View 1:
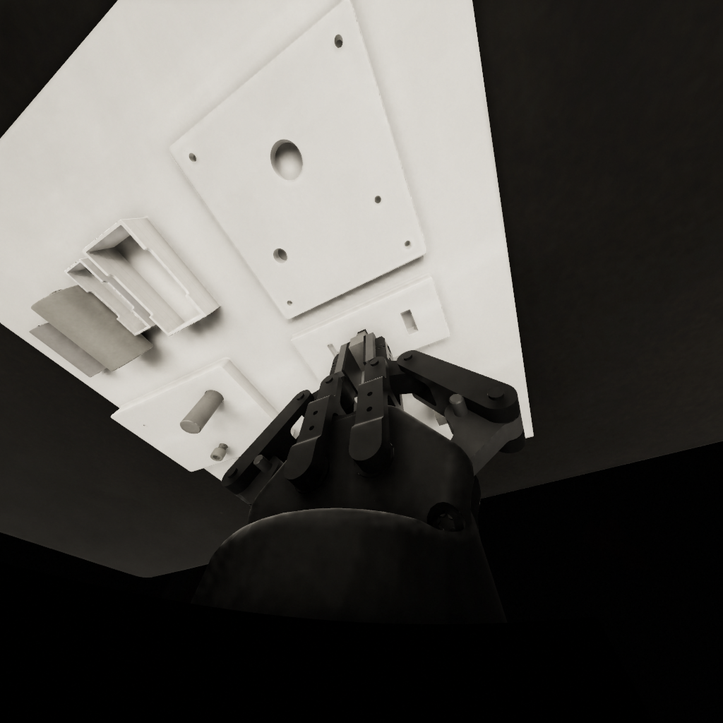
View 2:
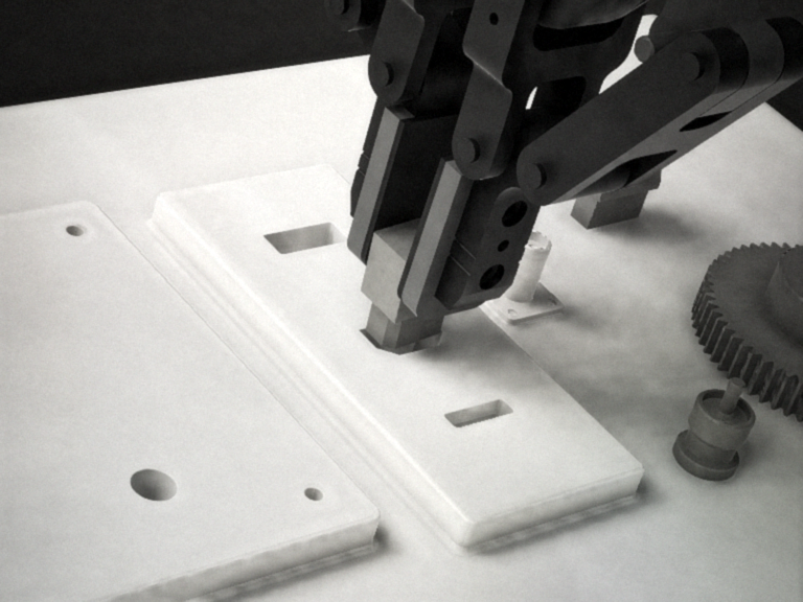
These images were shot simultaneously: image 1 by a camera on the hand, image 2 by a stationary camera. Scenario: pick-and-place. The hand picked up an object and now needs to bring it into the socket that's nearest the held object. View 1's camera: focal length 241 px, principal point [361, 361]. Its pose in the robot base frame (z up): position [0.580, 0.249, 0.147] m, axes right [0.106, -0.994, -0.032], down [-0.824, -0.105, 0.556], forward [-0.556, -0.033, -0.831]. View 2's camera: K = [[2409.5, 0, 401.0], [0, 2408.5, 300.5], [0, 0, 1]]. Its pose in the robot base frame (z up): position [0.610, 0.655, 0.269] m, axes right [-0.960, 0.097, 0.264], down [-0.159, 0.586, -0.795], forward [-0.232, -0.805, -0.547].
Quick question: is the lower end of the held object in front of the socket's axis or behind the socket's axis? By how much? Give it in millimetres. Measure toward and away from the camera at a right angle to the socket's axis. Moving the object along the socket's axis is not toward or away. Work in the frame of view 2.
Behind, 0.1 mm
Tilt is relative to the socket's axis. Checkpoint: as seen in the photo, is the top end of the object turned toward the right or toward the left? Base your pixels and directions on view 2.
left
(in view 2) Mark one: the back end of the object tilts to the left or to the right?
left
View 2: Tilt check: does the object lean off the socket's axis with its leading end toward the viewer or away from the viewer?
Away
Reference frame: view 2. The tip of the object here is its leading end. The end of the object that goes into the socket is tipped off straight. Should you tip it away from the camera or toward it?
toward
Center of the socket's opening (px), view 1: [364, 341]
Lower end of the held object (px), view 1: [365, 341]
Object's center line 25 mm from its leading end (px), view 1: [362, 356]
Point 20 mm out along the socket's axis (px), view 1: [364, 354]
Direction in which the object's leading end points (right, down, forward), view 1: [0.08, -0.48, 0.87]
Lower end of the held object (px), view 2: [406, 330]
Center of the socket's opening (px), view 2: [406, 335]
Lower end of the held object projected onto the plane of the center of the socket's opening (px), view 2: [404, 334]
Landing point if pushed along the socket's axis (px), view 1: [365, 340]
